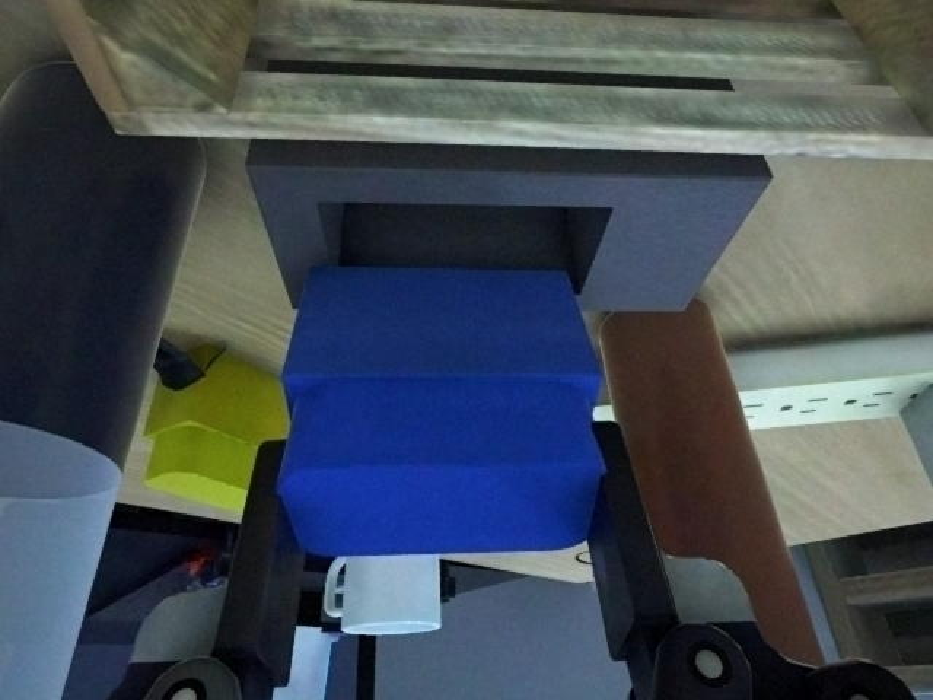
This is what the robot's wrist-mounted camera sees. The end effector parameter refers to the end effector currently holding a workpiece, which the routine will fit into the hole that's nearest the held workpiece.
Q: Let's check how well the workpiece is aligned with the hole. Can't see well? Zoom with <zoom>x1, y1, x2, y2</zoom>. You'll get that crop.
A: <zoom>200, 170, 700, 670</zoom>
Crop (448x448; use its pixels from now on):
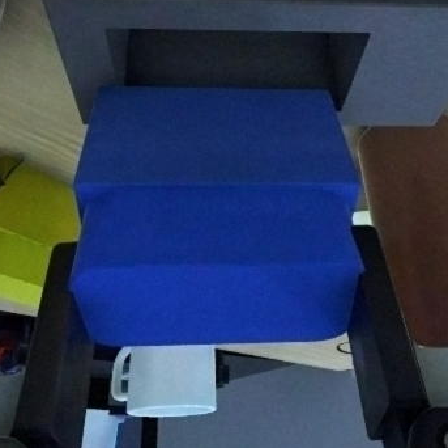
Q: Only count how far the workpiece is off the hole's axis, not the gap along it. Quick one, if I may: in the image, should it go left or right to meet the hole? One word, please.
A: right
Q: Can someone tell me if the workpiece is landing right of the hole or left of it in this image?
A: It's landing left of it.
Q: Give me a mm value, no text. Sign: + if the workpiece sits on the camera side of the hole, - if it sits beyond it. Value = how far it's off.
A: -18.9
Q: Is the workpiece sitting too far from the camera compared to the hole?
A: Yes
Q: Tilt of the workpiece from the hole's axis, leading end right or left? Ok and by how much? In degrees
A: Left, 1.4 deg
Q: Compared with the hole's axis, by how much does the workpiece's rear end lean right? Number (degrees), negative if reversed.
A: +1.4
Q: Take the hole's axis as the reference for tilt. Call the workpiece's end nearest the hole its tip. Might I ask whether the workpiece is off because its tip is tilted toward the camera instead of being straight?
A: No
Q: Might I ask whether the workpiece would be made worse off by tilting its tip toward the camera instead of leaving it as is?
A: No
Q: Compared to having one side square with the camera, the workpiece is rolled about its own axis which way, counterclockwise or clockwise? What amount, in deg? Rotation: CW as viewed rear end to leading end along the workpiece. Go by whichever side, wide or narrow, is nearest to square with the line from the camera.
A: Clockwise, 3.8 deg
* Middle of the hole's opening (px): (236, 74)
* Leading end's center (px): (214, 133)
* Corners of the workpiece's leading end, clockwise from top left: (97, 86), (329, 90), (312, 173), (109, 173)
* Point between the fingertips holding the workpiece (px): (219, 243)
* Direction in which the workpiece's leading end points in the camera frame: [-0.06, -0.65, 0.76]
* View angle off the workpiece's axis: 37.6 deg
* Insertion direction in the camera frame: [-0.04, -0.85, 0.52]
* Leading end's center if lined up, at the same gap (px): (237, 91)
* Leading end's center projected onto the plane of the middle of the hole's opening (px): (213, 118)
